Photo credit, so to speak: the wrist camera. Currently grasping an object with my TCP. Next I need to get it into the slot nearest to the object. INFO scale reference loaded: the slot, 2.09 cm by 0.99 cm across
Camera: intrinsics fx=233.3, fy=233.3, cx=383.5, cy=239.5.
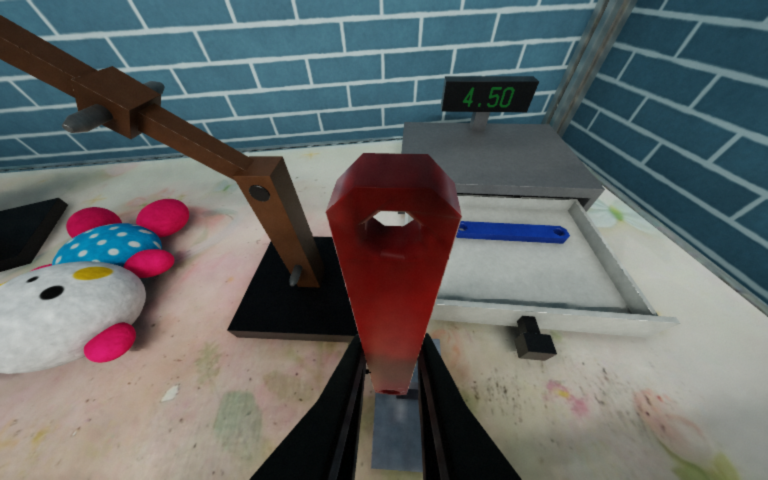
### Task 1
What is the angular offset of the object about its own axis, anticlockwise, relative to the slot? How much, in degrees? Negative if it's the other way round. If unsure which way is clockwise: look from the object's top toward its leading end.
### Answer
-1

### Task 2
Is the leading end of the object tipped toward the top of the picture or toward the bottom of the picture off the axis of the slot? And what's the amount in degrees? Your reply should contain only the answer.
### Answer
0°

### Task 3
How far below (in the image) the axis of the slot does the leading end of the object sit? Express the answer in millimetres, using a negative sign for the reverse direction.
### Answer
-1.0

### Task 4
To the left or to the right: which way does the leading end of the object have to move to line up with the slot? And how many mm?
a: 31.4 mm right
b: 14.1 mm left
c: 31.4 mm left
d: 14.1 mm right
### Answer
d

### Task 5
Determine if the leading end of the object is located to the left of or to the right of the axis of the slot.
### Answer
Left

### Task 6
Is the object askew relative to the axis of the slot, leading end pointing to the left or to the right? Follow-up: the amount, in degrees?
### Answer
0°
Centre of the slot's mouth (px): (411, 390)
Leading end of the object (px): (390, 386)
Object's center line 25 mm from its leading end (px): (390, 377)
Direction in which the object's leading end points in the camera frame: [0.02, 0.67, 0.75]
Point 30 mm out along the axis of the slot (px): (415, 381)
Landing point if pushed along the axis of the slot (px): (390, 389)
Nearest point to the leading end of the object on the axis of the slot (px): (412, 388)
